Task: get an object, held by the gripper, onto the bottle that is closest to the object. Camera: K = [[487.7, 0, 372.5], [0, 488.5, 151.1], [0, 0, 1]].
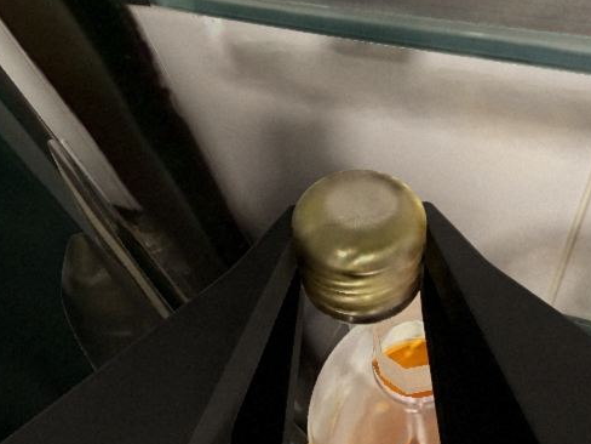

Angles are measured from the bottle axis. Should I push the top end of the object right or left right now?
Left

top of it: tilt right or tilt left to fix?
left

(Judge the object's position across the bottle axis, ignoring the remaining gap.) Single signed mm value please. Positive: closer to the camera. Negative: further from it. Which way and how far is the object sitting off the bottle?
-3.6

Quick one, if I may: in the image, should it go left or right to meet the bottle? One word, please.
right
